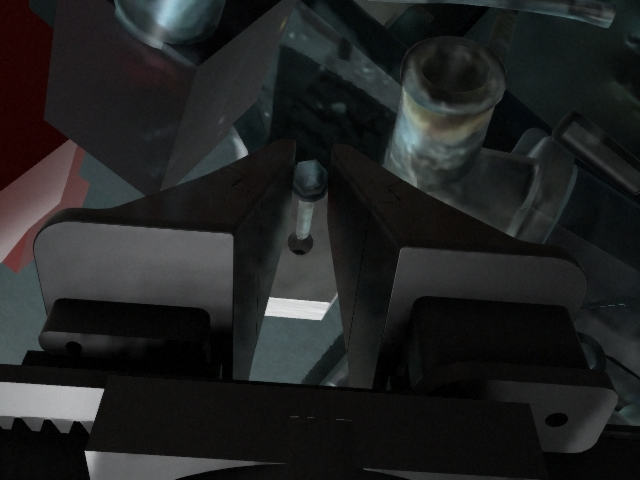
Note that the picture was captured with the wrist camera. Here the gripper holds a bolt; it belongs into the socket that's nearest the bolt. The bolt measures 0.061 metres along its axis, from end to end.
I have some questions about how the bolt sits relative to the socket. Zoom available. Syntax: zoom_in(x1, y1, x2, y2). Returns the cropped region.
zoom_in(250, 190, 350, 290)
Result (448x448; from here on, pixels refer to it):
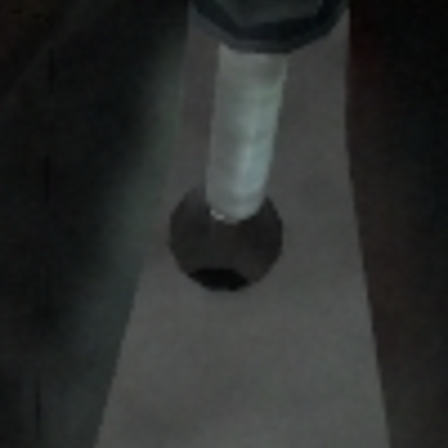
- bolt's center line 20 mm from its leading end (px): (244, 122)
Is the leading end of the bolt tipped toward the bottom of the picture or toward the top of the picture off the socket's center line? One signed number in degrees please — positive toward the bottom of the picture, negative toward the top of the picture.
+0.4
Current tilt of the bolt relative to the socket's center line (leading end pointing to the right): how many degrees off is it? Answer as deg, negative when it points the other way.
+0.1
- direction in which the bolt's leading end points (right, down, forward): [-0.05, 0.23, 0.97]
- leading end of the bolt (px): (235, 193)
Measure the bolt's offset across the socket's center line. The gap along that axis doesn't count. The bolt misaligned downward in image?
No
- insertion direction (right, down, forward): [-0.06, 0.22, 0.97]
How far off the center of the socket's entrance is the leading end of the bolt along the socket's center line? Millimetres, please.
Hard to tell when looking along the axis: roughly 0 to 21 mm. A side view would settle it.
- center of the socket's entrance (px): (225, 234)
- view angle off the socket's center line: 12.6°
